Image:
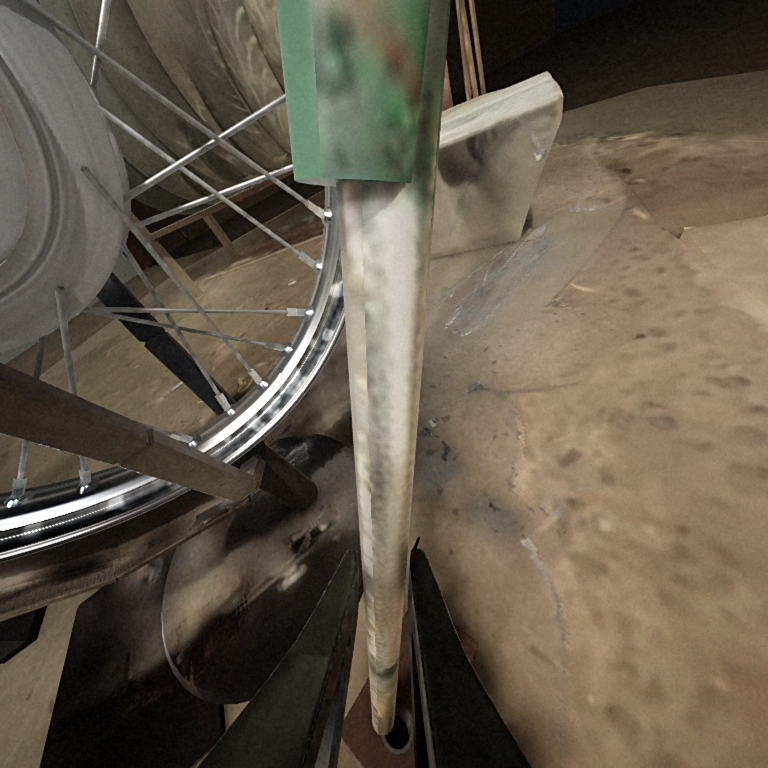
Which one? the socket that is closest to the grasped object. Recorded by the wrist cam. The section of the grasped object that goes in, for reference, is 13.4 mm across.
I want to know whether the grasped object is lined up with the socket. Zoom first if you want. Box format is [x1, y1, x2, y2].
[330, 668, 430, 768]
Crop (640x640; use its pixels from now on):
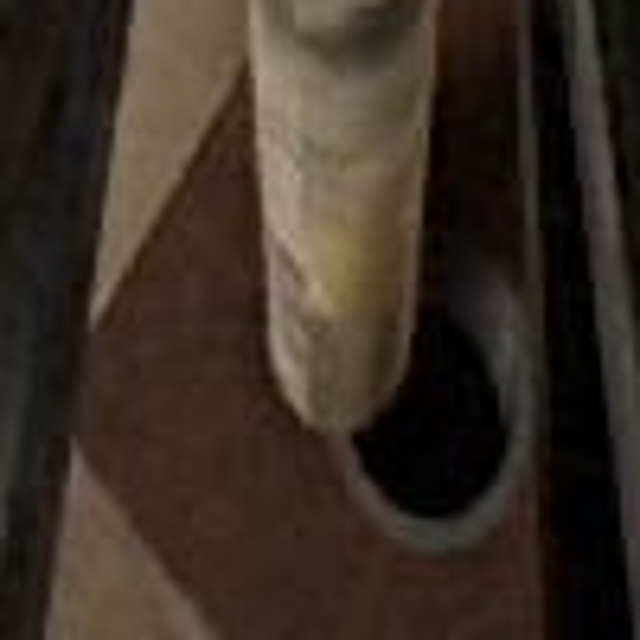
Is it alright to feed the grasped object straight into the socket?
Not yet. Shift the grasped object 8.3 mm right and 3.2 mm toward the bottom of the picture. Then guide it straight in.
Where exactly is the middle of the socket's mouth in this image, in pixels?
[429, 379]
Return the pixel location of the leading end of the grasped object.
[341, 323]
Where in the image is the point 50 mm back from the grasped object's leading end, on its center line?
[345, 158]
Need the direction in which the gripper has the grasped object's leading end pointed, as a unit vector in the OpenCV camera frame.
[-0.01, 0.86, 0.51]
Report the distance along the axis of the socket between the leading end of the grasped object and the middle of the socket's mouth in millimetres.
Unclear when looking along the axis: roughly 0 to 5 mm. A look from the side would settle it.
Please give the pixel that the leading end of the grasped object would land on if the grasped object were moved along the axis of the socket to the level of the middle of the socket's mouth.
[341, 326]
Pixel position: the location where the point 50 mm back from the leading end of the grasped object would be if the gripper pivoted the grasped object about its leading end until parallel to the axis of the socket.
[348, 168]
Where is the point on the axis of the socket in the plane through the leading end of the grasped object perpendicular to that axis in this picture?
[429, 376]
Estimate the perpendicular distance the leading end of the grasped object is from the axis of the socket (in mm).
8.9 mm
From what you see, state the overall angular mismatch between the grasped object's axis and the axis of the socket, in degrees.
1°
